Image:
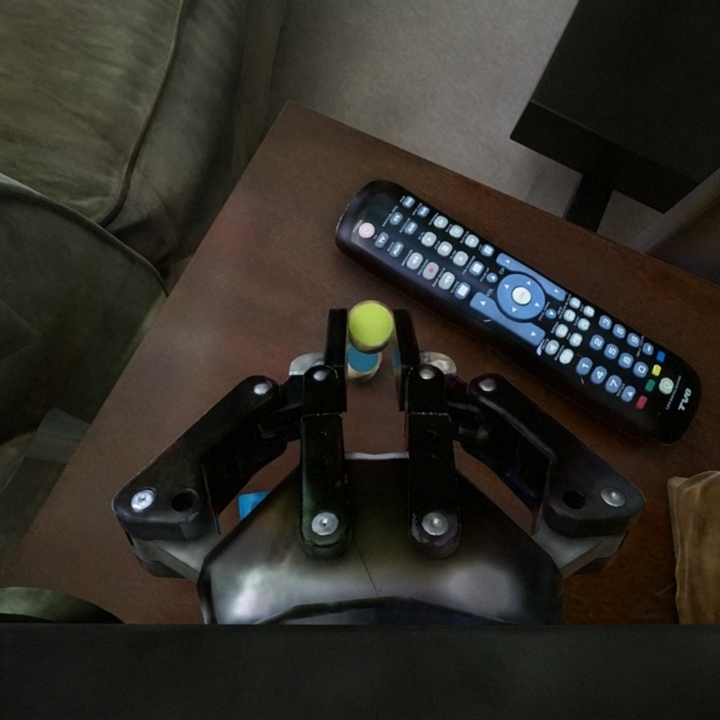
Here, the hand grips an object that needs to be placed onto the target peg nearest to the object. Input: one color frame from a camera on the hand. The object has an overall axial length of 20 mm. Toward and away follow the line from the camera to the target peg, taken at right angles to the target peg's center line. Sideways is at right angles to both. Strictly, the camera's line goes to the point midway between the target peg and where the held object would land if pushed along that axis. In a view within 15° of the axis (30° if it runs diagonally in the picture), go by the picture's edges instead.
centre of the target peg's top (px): [364, 354]
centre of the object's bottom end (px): [369, 332]
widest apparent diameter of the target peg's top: 37 px
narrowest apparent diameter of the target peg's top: 35 px
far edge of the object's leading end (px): [378, 313]
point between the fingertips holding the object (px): [370, 329]
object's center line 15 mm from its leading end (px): [370, 325]
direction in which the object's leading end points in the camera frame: [0.00, 0.15, 0.99]
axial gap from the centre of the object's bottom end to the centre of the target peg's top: 34.9 mm
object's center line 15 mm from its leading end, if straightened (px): [375, 319]
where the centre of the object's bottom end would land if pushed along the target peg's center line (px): [358, 358]

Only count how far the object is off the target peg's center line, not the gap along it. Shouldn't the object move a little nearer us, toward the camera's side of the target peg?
No

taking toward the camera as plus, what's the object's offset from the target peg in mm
+3.0 mm

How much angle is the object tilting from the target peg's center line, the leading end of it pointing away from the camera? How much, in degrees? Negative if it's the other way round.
12

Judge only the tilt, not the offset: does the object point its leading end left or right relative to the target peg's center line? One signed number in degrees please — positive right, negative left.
3

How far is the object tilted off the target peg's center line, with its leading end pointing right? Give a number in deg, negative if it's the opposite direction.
3
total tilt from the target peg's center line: 12 degrees
